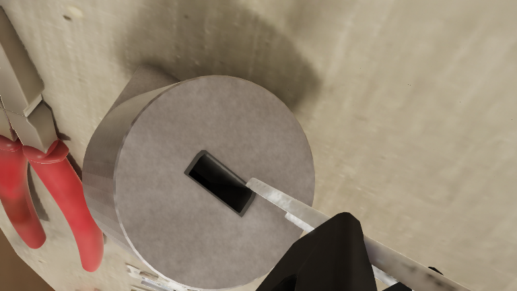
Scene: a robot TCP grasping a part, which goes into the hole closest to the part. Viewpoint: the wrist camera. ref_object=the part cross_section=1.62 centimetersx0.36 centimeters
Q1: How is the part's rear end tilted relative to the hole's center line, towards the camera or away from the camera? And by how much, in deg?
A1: 11 deg towards
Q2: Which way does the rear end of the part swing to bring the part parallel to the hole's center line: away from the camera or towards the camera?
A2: away
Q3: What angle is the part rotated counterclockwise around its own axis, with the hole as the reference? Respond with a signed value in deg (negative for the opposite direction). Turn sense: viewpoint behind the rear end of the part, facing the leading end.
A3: -1
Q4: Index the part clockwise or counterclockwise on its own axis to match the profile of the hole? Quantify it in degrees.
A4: 1 deg counterclockwise
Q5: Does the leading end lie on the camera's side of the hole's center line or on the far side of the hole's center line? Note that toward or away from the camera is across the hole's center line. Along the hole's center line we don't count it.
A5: far side
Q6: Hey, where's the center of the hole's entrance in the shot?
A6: (222, 182)
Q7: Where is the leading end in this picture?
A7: (269, 197)
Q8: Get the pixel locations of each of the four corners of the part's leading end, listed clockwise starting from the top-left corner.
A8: (252, 176), (292, 208), (285, 217), (245, 185)
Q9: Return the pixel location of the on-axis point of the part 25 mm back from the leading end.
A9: (291, 210)
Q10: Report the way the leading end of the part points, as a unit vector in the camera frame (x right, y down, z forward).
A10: [-0.22, -0.06, 0.97]
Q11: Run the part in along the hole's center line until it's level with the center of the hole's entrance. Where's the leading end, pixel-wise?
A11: (253, 194)
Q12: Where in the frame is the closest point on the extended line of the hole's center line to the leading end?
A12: (236, 185)
